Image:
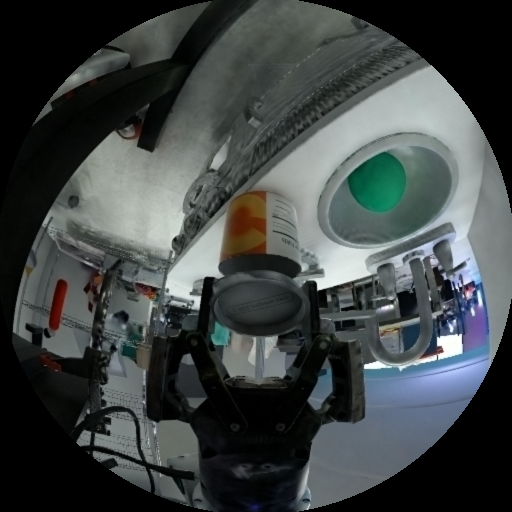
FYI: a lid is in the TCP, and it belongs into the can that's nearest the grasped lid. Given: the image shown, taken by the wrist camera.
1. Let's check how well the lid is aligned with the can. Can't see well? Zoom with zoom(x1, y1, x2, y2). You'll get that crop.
zoom(160, 190, 350, 380)
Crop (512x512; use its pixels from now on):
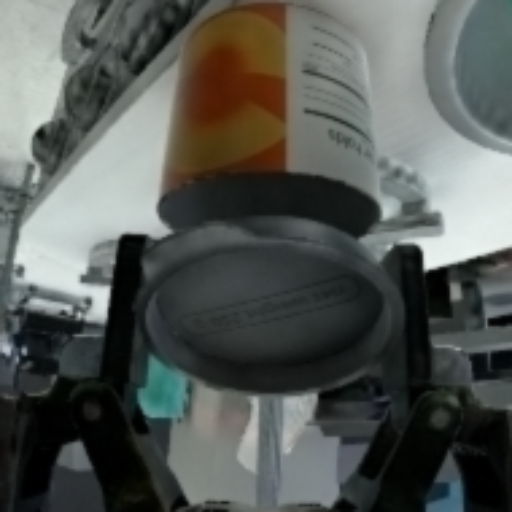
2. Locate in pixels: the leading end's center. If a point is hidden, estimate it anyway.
(269, 305)
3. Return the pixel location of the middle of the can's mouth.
(269, 220)
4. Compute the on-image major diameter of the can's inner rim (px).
215
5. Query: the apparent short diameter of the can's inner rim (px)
81
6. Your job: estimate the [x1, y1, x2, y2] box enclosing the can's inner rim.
[162, 170, 377, 252]
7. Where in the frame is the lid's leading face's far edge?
(267, 366)
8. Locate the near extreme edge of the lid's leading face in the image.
(271, 215)
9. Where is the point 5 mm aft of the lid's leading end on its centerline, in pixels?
(269, 320)
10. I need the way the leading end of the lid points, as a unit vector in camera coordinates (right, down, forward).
[0.03, -0.59, 0.80]
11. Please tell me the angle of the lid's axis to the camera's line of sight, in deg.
52
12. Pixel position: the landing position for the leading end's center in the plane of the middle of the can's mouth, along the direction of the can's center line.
(271, 209)
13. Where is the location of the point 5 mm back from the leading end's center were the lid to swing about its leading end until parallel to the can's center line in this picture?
(268, 324)
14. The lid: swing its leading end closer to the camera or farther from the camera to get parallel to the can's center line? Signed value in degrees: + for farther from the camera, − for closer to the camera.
-27
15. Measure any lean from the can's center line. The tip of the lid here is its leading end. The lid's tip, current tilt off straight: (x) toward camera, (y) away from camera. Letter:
y
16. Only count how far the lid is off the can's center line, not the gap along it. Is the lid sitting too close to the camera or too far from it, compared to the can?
Too close
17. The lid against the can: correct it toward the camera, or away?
away
